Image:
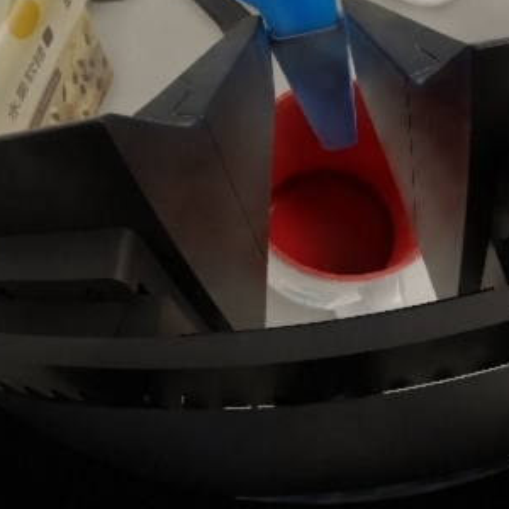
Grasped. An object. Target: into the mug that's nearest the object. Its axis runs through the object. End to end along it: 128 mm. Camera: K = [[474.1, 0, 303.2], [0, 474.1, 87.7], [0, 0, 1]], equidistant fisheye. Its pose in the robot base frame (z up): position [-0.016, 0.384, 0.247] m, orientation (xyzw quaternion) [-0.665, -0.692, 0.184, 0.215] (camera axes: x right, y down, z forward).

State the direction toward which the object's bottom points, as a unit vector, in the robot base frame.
[-0.05, 0.24, -0.97]
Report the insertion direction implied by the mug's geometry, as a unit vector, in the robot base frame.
[0.00, 0.00, -1.00]
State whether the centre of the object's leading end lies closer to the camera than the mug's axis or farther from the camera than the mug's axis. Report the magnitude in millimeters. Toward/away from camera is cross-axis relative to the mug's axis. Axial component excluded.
9.7 mm farther
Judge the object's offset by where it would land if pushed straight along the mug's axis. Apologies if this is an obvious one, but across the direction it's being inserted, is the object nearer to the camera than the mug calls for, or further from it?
further
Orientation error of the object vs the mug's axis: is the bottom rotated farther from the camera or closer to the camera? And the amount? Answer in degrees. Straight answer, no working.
7° farther
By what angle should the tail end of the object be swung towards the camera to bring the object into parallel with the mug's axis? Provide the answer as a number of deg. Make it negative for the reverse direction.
-7
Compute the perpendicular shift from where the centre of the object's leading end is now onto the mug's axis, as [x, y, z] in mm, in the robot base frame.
[11.0, 2.8, 0.0]
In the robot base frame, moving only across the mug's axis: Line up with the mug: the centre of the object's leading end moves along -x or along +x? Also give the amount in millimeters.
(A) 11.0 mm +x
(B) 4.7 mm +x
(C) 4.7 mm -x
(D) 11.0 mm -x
A
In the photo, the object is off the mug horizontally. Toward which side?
The left side
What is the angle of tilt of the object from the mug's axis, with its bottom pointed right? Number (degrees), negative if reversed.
12
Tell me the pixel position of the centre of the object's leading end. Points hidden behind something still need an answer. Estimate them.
(340, 142)
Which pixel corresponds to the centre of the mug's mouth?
(348, 170)
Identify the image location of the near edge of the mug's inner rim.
(316, 271)
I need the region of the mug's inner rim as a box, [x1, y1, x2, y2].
[242, 82, 449, 275]
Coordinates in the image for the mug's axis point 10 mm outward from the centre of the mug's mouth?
(352, 159)
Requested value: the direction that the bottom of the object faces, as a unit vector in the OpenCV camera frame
[0.19, 0.50, 0.85]
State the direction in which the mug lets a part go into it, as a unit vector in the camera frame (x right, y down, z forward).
[-0.05, 0.54, 0.84]
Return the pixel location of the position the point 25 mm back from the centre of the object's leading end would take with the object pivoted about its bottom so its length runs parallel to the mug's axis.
(349, 109)
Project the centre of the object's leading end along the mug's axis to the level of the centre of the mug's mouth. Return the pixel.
(340, 143)
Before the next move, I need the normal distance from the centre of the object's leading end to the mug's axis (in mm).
11.3
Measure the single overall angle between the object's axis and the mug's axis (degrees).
14
